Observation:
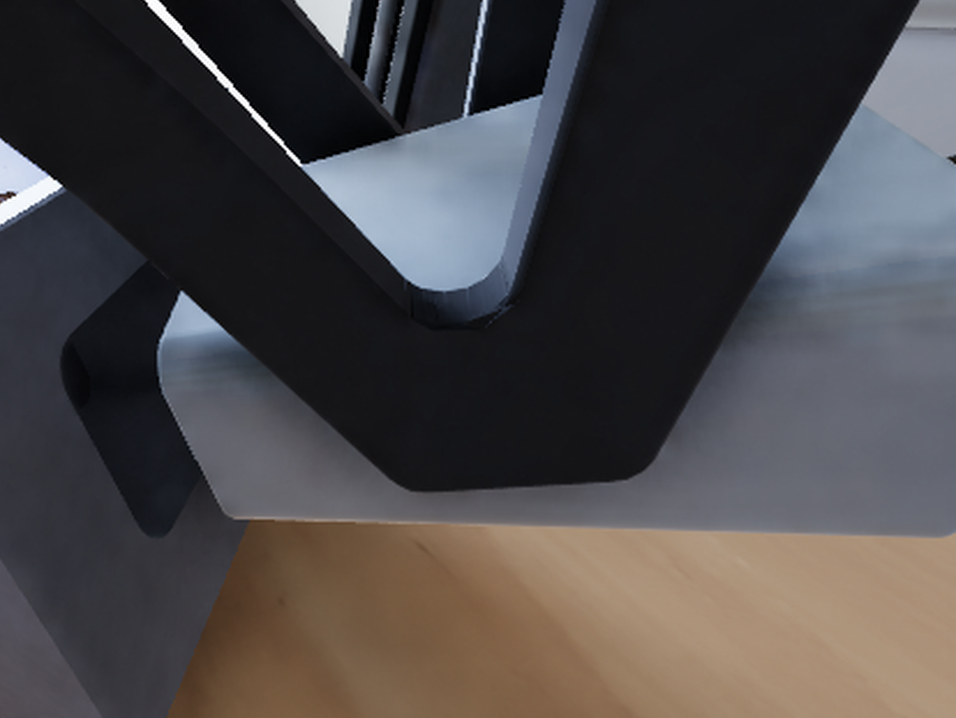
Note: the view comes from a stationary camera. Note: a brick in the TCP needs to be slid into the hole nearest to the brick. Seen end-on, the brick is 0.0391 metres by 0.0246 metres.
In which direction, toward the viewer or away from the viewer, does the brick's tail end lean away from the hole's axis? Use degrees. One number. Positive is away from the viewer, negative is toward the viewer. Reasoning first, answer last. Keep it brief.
If it were straight, the brick would be seen about 64° from end-on
It's seen about 70° from end-on
Its tail end leans 70 - 64 = 6° away from the viewer, so its leading end points toward the viewer
Final answer: 6
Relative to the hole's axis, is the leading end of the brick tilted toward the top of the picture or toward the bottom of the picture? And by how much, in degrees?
up, 3 deg
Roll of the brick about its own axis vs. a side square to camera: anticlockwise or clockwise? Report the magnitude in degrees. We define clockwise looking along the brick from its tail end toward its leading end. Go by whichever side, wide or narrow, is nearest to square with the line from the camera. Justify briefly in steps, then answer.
Across its leading end, its midline runs from (192, 253) to (257, 410)
Square to the camera, that would run from (212, 238) to (243, 437)
So it's rolled about 36° anticlockwise
Final answer: anticlockwise, 36 deg
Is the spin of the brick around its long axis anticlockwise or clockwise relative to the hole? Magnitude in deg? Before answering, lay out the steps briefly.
Across its leading end, its midline runs from (192, 253) to (257, 410)
Matched to the hole, that would run from (197, 244) to (254, 420)
So it's rolled about 10° anticlockwise
Final answer: anticlockwise, 10 deg
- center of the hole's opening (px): (179, 361)
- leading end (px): (227, 337)
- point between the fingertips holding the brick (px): (487, 344)
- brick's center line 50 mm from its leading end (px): (874, 242)
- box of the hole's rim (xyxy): [46, 212, 261, 558]
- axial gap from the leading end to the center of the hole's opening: 5.5 mm
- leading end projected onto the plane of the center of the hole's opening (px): (188, 345)
